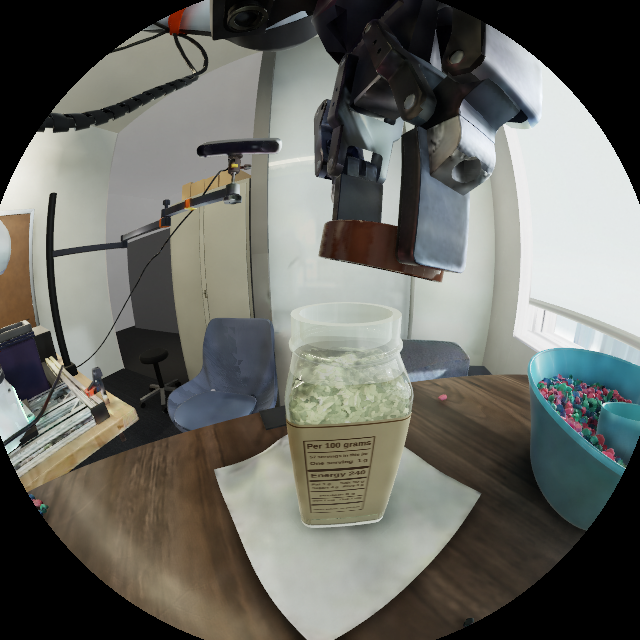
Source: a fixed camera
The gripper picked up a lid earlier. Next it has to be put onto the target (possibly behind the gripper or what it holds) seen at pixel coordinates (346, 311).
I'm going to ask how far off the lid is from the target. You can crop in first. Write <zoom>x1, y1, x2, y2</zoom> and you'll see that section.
<zoom>240, 150, 510, 420</zoom>
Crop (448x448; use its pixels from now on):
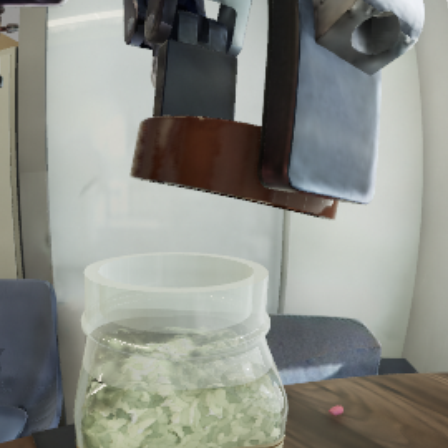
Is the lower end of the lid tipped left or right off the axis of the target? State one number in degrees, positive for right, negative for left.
-11
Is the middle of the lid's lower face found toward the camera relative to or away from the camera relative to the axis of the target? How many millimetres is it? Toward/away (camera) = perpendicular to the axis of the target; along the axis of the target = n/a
Away, 6.5 mm
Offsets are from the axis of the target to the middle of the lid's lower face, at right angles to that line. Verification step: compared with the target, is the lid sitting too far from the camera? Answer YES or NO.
YES
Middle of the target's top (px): (176, 267)
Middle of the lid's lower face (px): (232, 197)
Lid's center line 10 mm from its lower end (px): (241, 152)
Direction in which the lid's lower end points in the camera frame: [-0.16, 0.95, 0.25]
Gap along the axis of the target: 14.2 mm
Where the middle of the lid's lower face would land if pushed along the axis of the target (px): (231, 262)
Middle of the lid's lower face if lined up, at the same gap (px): (176, 197)
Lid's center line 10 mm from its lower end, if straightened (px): (232, 151)
